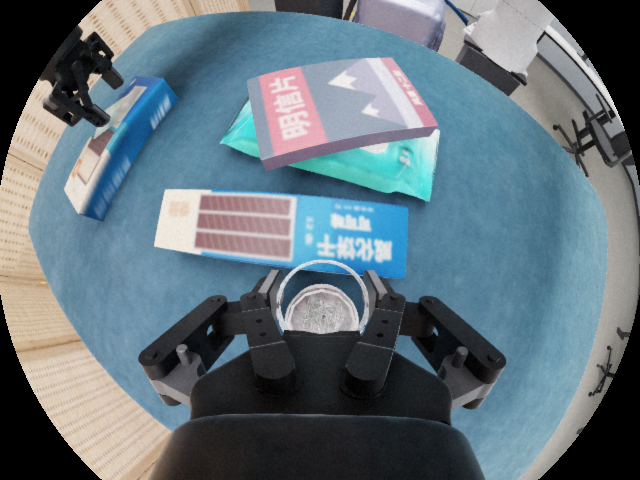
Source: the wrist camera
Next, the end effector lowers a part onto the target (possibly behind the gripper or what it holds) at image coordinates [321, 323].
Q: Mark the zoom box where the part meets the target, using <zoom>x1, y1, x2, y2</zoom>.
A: <zoom>230, 200, 420, 390</zoom>
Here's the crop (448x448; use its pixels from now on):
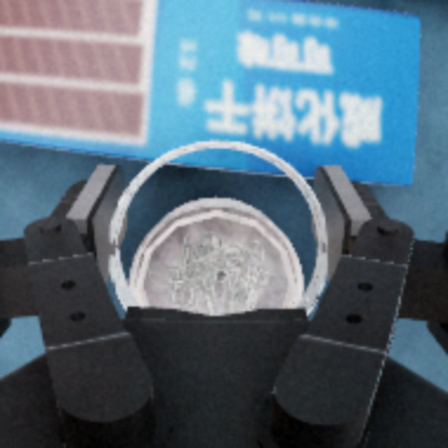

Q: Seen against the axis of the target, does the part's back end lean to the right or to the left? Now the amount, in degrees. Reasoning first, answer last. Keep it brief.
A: Leading end at (218, 247)
10 mm back along its center line: (218, 250)
If it were straight, that would be at (218, 252)
The difference has a component of 0.2 px to the left
At about 3.78 px/mm, that's 0.2 / 3.78 = 0.1 mm
Its back end leans asin(0.1 / 10) = 1° that way, so its leading end points to the right
Answer: left, 1°

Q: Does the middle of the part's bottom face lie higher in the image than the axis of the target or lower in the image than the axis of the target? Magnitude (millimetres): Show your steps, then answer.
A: Leading end at (218, 247), target at (216, 291)
Gap along the axis ≈ 13.8 mm
Pushed straight on, it lands at (218, 241)
Its miss has a component of 50.4 px toward the top of the picture
Scale that way ≈ 3.12 px/mm
Offset = 50.4 / 3.12 = 16.2 mm
Answer: higher, 16.2 mm
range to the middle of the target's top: 16.8 cm
